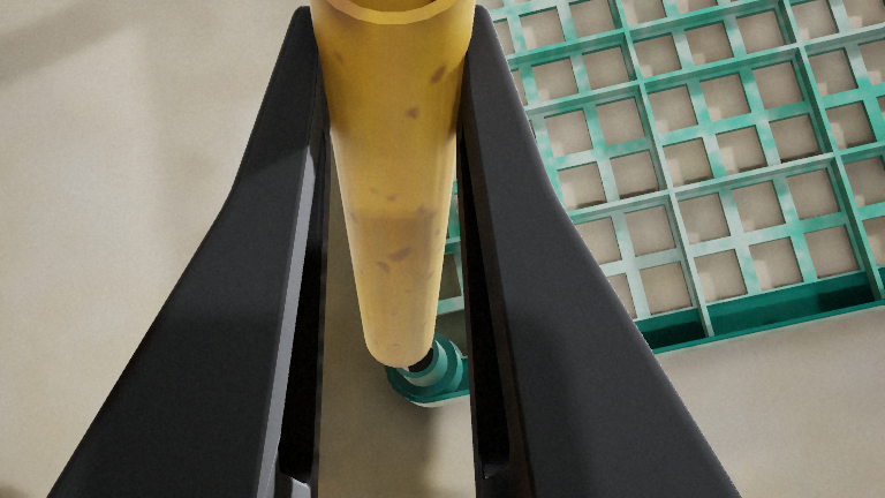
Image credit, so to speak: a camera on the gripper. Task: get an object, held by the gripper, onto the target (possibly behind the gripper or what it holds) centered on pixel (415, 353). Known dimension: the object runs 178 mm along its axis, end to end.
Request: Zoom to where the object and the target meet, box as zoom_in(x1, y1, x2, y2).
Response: zoom_in(310, 240, 490, 420)
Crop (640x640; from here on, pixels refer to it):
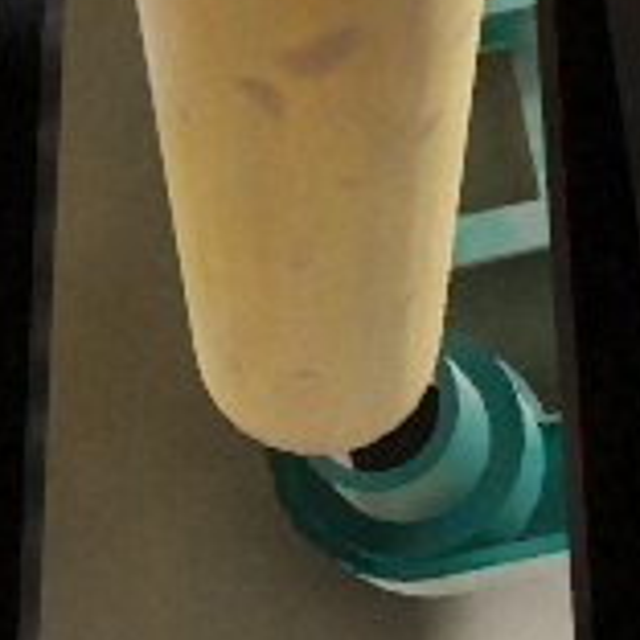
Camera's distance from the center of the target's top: 31.0 cm
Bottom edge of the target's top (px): [373, 493]
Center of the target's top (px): [373, 406]
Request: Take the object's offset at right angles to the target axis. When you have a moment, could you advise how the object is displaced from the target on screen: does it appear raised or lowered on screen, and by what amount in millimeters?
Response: Raised, 0.7 mm
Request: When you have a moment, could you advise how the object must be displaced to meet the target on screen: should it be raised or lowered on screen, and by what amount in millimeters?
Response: Lowered, 0.7 mm
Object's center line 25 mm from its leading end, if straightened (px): [263, 280]
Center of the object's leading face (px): [317, 334]
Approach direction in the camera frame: [0.11, 0.24, 0.96]
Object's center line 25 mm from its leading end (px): [315, 253]
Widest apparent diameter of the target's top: 174 px
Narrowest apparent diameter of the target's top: 166 px
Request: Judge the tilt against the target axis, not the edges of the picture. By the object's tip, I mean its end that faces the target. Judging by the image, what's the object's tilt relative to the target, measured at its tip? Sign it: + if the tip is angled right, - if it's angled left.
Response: -9°
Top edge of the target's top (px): [374, 320]
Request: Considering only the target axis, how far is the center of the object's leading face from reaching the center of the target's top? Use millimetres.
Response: Hard to tell from nearly end-on: about 8 to 40 mm. A look from the side would settle it.
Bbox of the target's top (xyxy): [289, 321, 459, 492]
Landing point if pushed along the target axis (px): [380, 398]
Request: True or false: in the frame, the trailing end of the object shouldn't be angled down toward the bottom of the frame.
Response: False
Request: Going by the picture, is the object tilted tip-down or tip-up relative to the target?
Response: tip-down
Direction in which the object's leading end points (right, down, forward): [-0.04, 0.32, 0.95]
